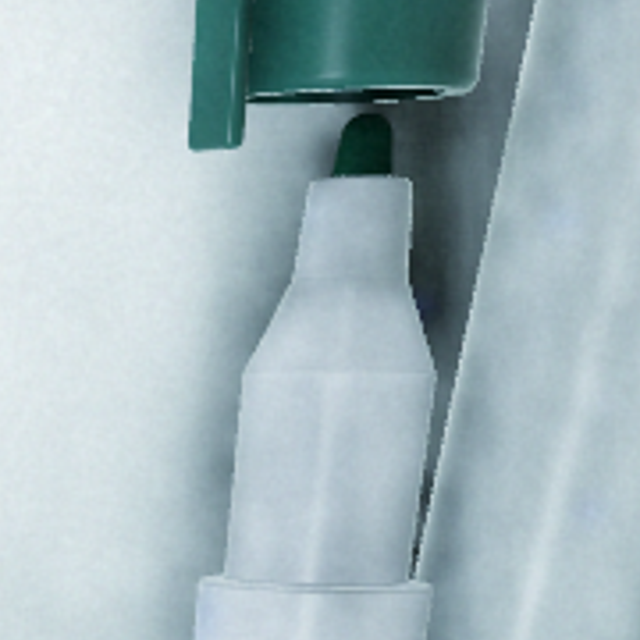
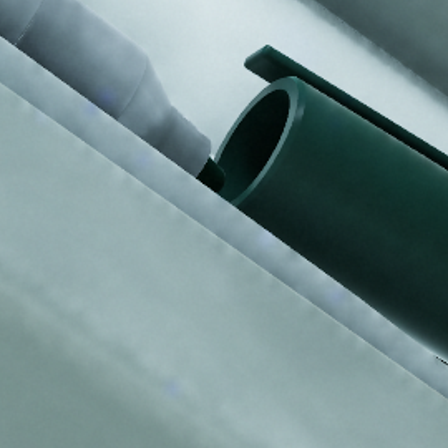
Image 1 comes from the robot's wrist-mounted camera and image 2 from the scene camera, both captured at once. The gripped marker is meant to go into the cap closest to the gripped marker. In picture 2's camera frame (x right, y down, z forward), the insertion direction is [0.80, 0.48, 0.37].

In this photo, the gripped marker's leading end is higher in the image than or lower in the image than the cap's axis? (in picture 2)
lower
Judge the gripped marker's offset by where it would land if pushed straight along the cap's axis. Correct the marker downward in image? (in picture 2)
No
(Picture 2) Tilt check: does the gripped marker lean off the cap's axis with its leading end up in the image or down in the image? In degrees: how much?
down, 5.3 degrees
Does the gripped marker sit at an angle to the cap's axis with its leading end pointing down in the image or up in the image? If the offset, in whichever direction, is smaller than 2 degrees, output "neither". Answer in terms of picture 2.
down
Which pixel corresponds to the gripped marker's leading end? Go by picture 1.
[369, 113]
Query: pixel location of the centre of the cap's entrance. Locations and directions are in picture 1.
[339, 96]
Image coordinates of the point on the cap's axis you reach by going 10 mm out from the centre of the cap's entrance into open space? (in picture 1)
[322, 270]
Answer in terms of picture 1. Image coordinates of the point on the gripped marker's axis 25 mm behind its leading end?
[322, 509]
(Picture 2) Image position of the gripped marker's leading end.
[220, 188]
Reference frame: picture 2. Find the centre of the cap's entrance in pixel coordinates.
[250, 147]
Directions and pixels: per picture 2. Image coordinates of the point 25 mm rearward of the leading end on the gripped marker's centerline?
[37, 51]
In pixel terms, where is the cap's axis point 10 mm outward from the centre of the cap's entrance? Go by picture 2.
[172, 99]
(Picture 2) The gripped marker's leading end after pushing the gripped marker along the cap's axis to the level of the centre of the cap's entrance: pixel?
[226, 191]
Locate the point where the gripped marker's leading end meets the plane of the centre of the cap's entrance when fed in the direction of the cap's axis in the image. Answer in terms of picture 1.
[370, 100]
